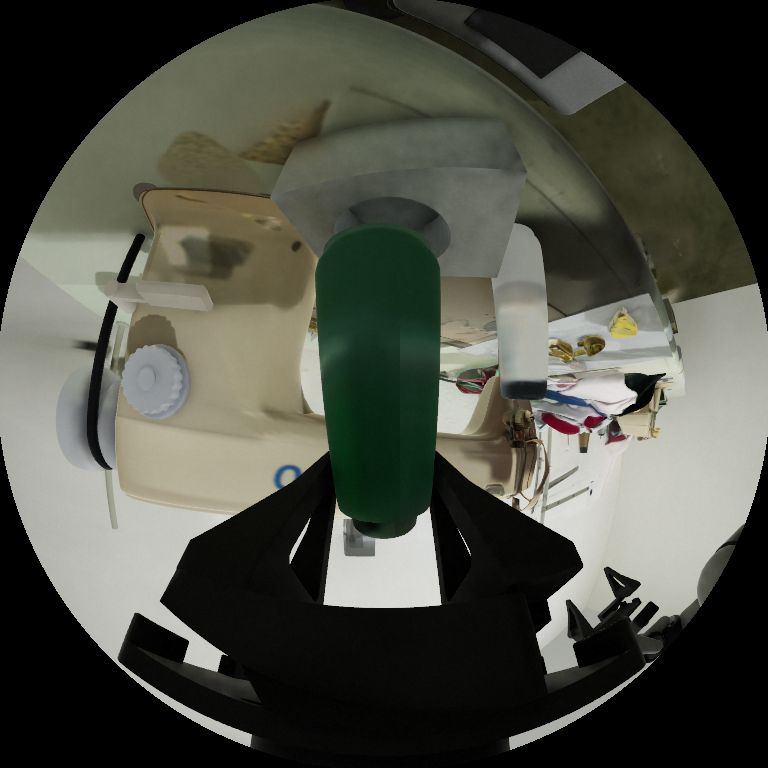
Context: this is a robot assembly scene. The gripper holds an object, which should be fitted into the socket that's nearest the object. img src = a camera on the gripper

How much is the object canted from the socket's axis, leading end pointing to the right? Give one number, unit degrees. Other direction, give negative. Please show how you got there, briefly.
Leading end at [377, 254]
50 mm back along its center line: [380, 362]
If it were straight, that would be at [368, 360]
The difference has a component of 12.0 px to the right
At about 2.5 px/mm, that's 12.0 / 2.5 = 4.8 mm
Its back end leans asin(4.8 / 50) = 6° that way, so its leading end points to the left
Answer: -6
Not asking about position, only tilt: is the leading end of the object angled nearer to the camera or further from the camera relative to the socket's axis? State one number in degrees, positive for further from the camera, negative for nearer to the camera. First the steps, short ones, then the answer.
If it were straight, the object would be seen about 55° from end-on
It's seen about 59° from end-on
Its back end leans 59 - 55 = 4° further from the camera, so its leading end points nearer to the camera
Answer: -4
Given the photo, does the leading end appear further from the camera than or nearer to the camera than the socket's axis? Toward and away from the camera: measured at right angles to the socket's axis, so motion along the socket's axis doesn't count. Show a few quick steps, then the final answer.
Leading end at [377, 254], socket at [392, 238]
Gap along the axis ≈ 12.7 mm
Pushed straight in, it lands at [379, 233]
Its miss has a component of 3.3 px nearer to the camera
Scale that way ≈ 1.26 px/mm
Offset = 3.3 / 1.26 = 2.6 mm
Answer: Nearer
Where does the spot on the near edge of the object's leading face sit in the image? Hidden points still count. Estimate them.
[378, 222]
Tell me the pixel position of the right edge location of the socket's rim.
[449, 245]
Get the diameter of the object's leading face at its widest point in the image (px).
107 px
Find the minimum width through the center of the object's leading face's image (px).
54 px
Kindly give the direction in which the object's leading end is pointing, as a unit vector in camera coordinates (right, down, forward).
[-0.03, -1.00, 0.06]
